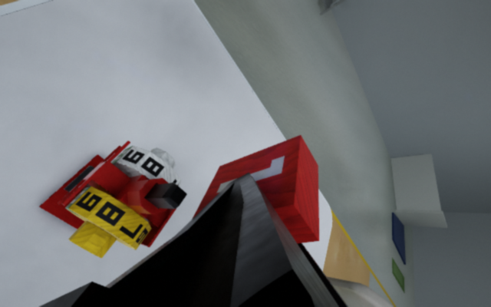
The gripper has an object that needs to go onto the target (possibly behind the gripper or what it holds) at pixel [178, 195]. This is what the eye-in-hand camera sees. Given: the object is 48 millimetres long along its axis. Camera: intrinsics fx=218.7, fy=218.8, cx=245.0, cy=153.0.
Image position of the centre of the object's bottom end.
(217, 205)

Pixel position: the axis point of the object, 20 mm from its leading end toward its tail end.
(250, 196)

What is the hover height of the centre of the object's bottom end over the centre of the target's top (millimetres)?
38

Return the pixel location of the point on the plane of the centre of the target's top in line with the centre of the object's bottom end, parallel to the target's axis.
(179, 204)

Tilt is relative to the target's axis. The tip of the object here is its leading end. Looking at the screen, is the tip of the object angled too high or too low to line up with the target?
Too low

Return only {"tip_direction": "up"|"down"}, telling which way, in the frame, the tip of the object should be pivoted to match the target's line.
{"tip_direction": "up"}

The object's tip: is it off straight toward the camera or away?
Toward, by 10°.

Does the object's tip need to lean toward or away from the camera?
It needs to lean away from the camera.

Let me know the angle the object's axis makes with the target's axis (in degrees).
15
